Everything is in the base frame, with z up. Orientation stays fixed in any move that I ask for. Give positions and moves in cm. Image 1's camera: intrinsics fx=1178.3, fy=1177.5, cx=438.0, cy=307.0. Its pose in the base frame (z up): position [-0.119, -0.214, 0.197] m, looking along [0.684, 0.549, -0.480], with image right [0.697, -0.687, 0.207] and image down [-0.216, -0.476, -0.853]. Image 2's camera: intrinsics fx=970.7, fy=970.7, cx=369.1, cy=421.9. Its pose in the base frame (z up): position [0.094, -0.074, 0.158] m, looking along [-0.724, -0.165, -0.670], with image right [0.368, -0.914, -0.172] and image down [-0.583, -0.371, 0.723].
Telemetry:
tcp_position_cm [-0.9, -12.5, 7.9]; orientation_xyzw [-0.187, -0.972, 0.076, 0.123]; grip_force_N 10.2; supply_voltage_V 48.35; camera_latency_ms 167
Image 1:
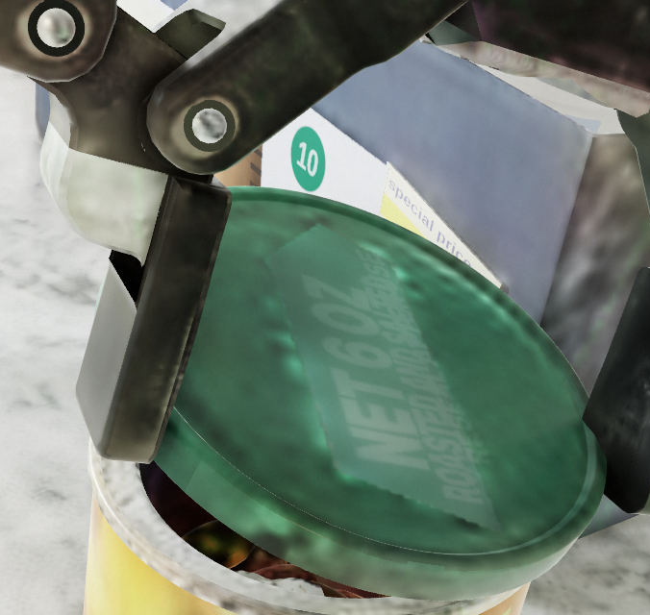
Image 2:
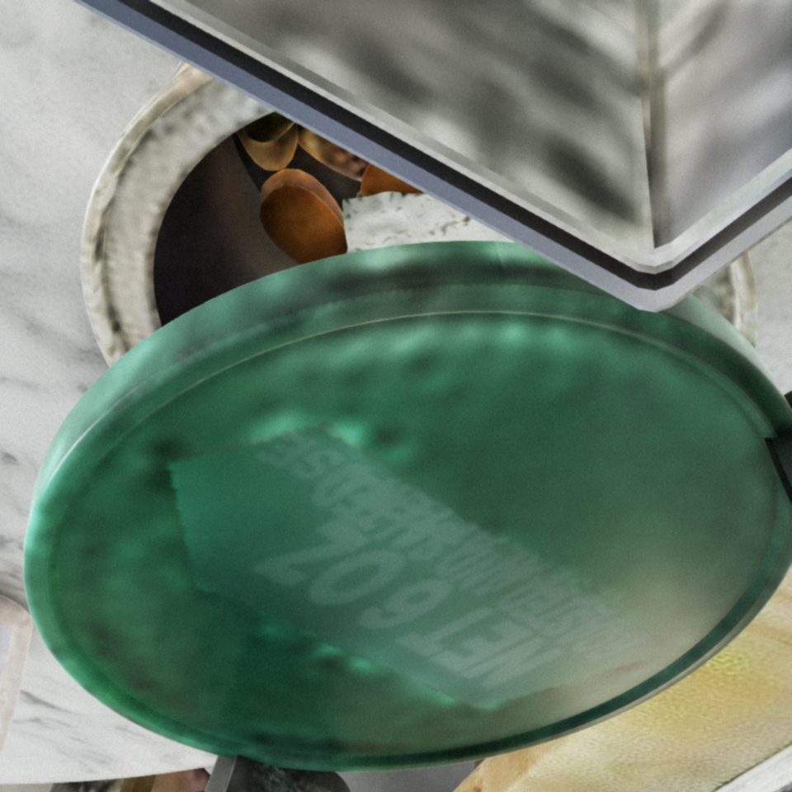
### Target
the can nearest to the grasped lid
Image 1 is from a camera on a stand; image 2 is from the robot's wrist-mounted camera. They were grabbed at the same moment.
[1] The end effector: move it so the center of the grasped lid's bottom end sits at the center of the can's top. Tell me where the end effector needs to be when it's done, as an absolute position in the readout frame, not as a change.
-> [-0.2, -11.6, 5.6]
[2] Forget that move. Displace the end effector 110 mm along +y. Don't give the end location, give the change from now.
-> [0.0, 11.0, 0.0]
